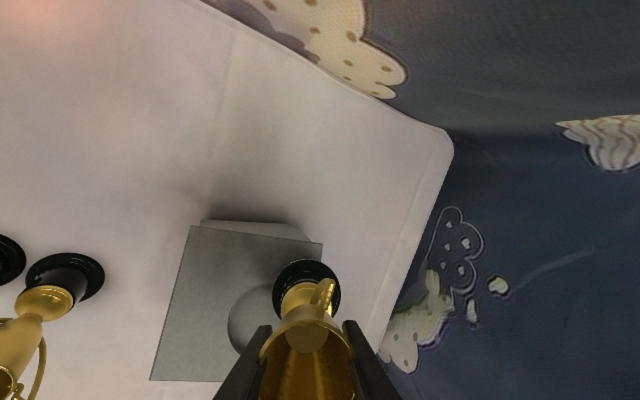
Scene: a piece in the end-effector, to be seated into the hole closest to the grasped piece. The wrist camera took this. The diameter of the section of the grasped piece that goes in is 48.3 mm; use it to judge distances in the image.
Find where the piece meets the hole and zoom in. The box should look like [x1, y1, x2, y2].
[180, 140, 440, 400]
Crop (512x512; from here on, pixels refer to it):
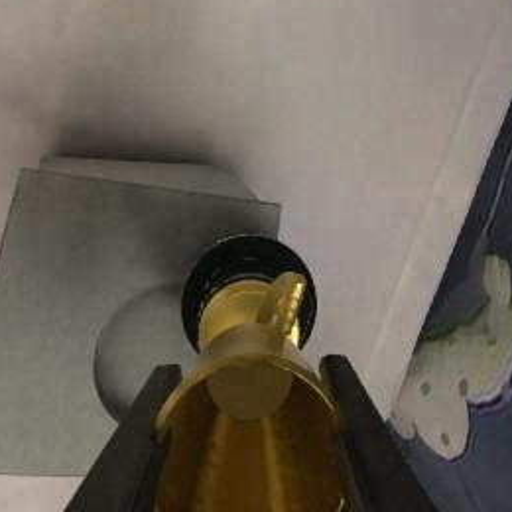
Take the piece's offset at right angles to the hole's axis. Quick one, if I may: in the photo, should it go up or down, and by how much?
Down, 20.5 mm
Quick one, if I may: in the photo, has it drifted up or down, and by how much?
Up, 20.5 mm
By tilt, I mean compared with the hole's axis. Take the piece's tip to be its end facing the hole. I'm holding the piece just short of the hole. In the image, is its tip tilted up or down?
Up
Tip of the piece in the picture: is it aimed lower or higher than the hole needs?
higher
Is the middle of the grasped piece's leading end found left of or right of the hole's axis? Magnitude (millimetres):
right, 27.0 mm
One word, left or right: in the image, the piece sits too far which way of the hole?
right
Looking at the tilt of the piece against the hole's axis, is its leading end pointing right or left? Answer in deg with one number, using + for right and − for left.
10
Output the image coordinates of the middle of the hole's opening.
(167, 356)
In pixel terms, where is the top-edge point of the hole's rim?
(171, 282)
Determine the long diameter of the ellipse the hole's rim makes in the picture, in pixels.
158 px
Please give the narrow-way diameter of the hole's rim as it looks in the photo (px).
138 px
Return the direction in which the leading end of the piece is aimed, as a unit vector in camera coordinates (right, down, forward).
[-0.06, 0.14, 0.99]
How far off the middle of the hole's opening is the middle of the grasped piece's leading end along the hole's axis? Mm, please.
Hard to tell when looking along the axis: probably 6 to 27 mm. A side view would settle it.
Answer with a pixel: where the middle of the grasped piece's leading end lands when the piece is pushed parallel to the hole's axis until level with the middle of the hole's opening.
(239, 296)
